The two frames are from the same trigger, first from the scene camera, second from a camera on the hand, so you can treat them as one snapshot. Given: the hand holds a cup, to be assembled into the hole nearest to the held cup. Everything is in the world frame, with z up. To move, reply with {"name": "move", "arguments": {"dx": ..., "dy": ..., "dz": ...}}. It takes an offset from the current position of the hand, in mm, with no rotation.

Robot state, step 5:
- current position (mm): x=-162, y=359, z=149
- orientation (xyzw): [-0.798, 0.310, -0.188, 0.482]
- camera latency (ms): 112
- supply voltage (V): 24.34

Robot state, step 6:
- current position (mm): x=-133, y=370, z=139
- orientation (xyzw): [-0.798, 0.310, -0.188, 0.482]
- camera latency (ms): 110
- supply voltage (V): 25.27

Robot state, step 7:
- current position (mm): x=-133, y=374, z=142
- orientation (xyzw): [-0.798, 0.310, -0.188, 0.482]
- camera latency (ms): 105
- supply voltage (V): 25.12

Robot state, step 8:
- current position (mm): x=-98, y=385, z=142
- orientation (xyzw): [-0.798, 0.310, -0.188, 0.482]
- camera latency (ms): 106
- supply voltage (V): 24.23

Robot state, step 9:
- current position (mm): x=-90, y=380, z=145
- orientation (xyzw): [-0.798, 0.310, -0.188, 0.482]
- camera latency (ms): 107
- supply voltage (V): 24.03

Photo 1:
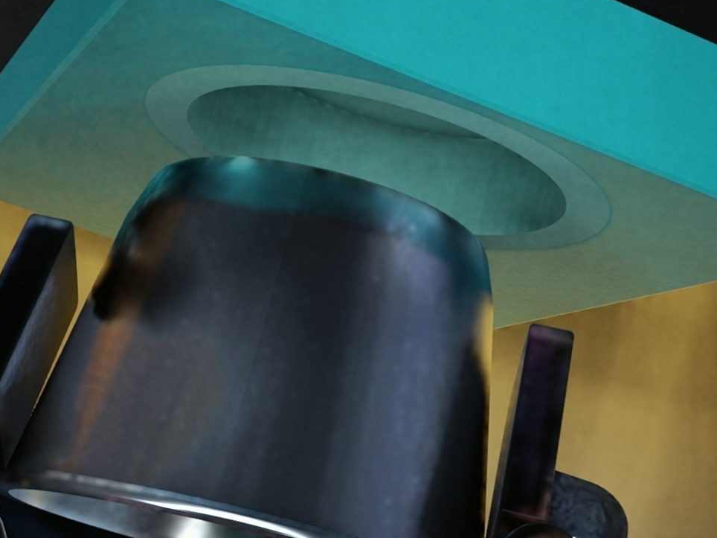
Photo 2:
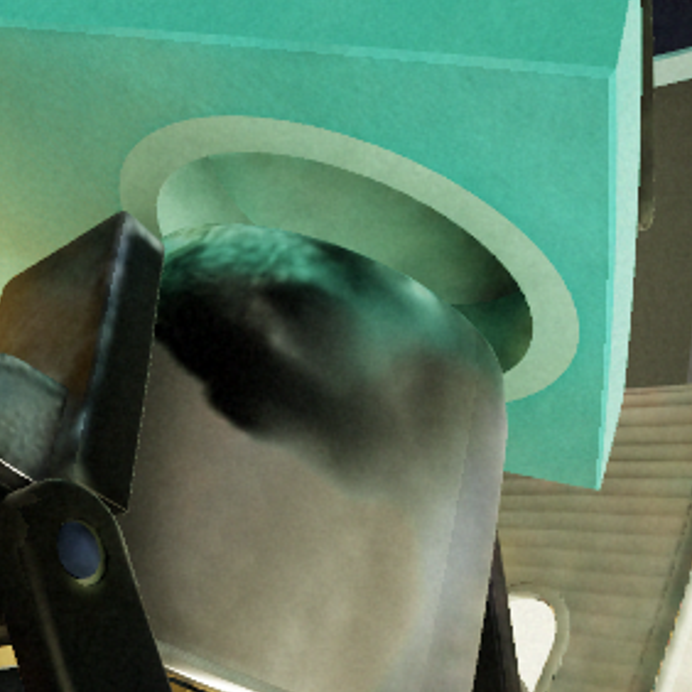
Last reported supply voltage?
24.03 V

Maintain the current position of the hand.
{"name": "move", "arguments": {"dx": 0, "dy": 0, "dz": 0}}
